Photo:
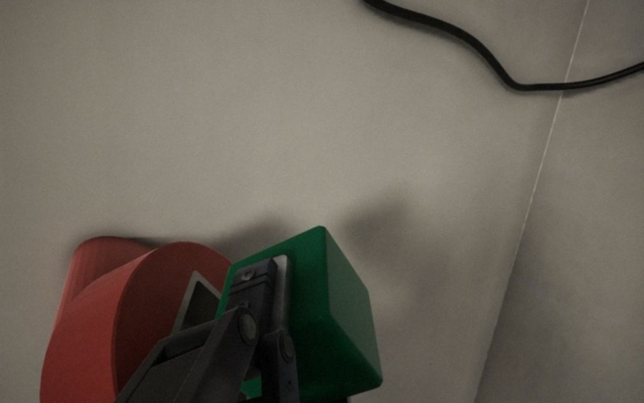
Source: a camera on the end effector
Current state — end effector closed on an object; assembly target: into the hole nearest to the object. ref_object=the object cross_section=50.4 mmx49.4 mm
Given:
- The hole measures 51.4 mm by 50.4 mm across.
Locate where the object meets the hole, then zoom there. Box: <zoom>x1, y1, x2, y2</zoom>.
<zoom>60, 63, 400, 403</zoom>
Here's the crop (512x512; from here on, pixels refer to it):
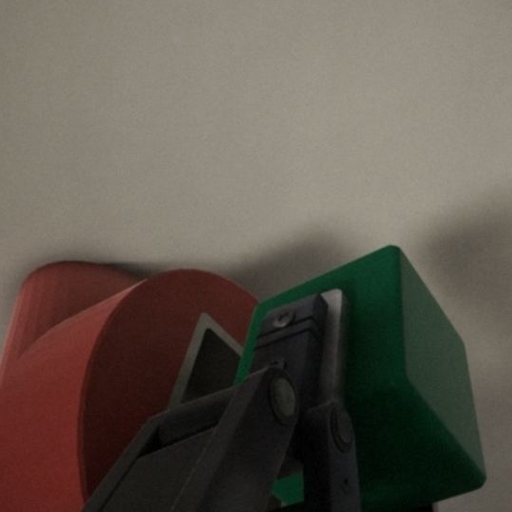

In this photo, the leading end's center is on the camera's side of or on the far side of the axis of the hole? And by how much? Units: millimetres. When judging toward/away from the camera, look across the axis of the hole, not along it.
5 mm to the camera's side

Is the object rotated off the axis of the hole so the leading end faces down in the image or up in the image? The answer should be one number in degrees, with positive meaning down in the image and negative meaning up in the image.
0

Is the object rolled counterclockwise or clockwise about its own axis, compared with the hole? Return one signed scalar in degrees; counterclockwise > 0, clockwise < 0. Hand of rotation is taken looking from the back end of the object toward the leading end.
-1

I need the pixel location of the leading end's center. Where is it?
(286, 414)

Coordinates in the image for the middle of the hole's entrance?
(239, 434)

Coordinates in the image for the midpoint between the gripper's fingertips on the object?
(357, 359)

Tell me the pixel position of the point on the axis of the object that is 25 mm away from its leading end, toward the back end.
(360, 386)

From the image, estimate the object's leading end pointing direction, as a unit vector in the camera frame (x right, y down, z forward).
[-0.88, 0.41, 0.24]

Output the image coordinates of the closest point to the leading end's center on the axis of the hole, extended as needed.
(295, 412)

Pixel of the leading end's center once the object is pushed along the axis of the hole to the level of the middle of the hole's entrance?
(228, 437)
